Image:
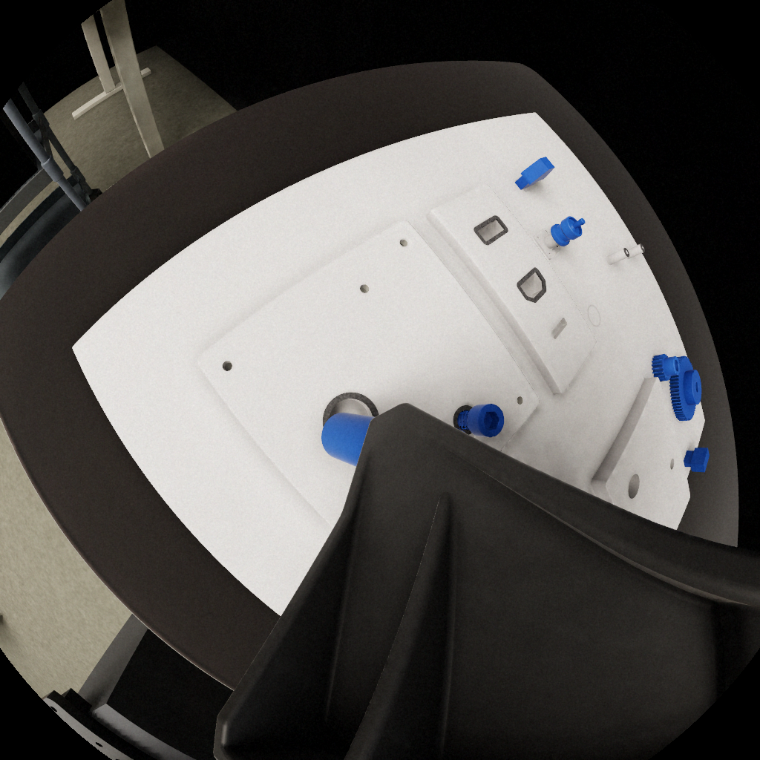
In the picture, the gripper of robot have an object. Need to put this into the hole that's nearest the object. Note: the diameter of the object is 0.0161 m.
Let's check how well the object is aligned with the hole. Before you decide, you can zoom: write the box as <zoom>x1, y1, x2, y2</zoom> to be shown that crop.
<zoom>300, 370, 410, 480</zoom>
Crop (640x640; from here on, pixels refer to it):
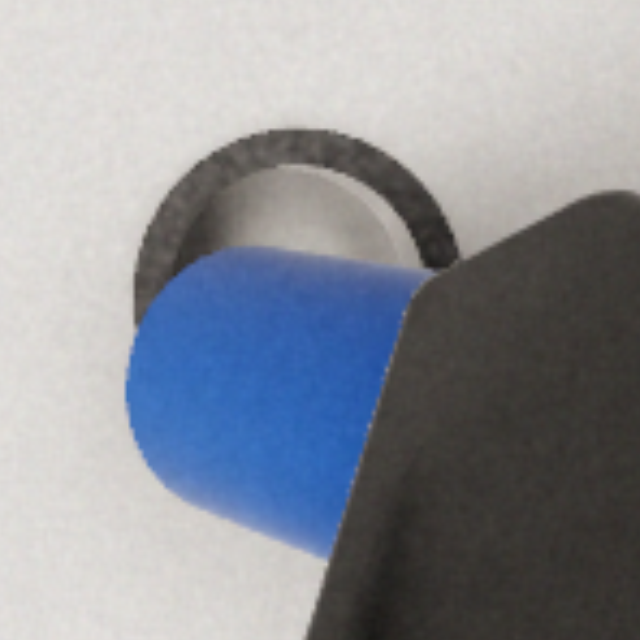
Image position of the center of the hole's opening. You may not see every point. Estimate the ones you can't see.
(302, 297)
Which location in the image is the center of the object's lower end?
(245, 380)
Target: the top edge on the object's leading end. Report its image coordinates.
(251, 244)
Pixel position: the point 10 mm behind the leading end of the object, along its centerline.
(335, 405)
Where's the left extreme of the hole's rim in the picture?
(168, 296)
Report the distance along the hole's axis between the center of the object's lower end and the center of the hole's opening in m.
Can't tell exactly from nearly end-on: roughly 0.0000 to 0.0120 m. A look from the side would help.
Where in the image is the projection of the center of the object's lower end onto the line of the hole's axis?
(332, 300)
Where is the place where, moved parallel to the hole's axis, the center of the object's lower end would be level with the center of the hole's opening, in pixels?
(221, 370)
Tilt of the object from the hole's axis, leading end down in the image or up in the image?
up
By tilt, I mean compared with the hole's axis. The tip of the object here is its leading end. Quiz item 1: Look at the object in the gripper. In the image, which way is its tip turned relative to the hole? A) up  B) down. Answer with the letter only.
A
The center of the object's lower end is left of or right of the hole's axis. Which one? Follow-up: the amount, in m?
left, 0.0052 m
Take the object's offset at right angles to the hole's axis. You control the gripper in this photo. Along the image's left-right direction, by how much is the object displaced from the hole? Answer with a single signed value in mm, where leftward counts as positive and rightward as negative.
+5.2 mm
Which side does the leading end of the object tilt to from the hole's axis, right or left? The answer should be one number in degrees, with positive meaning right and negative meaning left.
-20
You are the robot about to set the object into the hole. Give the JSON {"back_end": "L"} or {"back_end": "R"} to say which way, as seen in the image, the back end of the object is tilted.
{"back_end": "R"}
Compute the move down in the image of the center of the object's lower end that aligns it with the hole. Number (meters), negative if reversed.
-0.0047
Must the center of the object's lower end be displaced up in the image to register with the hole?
yes
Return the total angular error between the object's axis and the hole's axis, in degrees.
21°
